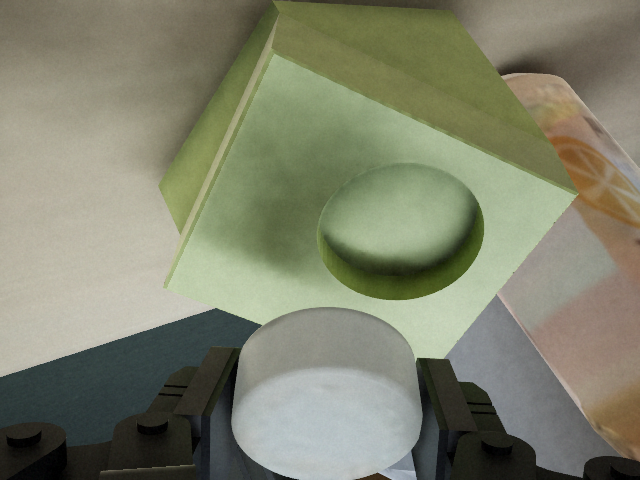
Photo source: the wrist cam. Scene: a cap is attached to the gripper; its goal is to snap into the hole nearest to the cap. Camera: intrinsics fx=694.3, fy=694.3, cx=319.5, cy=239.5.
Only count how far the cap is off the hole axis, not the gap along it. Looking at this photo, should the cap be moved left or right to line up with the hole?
It should be moved right.

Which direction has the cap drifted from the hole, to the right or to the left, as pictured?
It has drifted to the left.

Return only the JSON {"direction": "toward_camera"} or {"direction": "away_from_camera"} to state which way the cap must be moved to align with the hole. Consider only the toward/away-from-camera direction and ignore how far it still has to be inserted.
{"direction": "toward_camera"}

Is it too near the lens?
No

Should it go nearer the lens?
Yes

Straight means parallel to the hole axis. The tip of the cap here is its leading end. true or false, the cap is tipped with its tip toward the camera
true

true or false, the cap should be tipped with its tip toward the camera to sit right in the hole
false
